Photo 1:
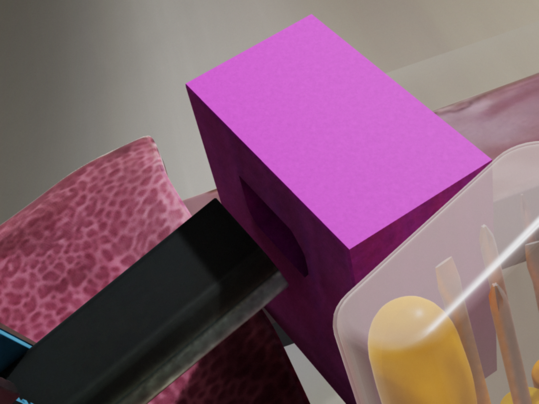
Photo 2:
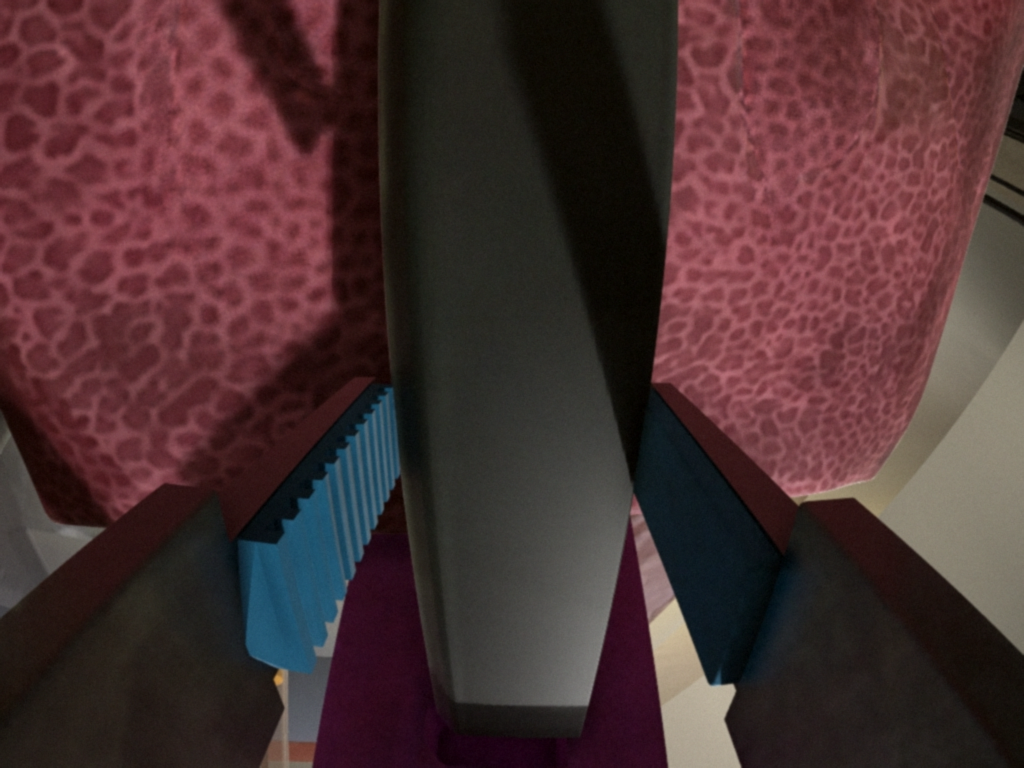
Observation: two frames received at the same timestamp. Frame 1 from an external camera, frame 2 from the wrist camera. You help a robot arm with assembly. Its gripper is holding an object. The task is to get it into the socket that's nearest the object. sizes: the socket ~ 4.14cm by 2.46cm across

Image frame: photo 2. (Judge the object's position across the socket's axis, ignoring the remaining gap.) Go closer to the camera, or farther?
Closer.

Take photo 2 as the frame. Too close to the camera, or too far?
Too far.

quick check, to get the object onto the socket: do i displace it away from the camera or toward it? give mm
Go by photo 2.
toward the camera, 5.8 mm

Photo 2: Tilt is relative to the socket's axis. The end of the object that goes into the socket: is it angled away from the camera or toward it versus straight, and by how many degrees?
Toward the camera, 13°

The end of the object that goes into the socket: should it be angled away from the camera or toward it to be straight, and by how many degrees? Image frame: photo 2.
Away from the camera, 13°

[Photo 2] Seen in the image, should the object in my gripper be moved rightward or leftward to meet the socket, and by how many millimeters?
Leftward, 3.7 mm

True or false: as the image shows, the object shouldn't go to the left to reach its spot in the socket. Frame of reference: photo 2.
False
